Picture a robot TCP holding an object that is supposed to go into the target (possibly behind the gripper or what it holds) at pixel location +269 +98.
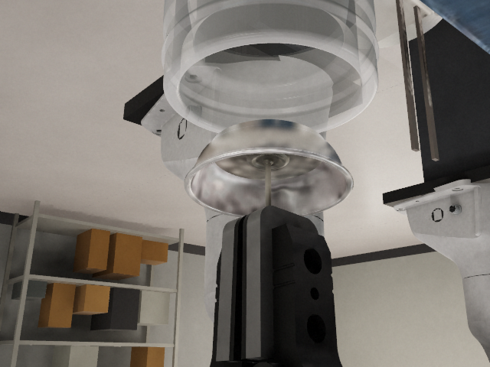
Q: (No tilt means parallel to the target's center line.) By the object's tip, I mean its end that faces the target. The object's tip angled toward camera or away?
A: away
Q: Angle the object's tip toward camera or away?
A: toward
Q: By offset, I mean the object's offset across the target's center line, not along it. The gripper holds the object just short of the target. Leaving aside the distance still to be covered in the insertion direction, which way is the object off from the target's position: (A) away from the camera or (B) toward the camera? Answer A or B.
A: A
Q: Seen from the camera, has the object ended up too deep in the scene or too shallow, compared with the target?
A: Too deep
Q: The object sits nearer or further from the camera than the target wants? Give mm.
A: Further, 5 mm.
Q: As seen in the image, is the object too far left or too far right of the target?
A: Too far left
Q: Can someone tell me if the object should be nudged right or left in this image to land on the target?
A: It should be nudged right.
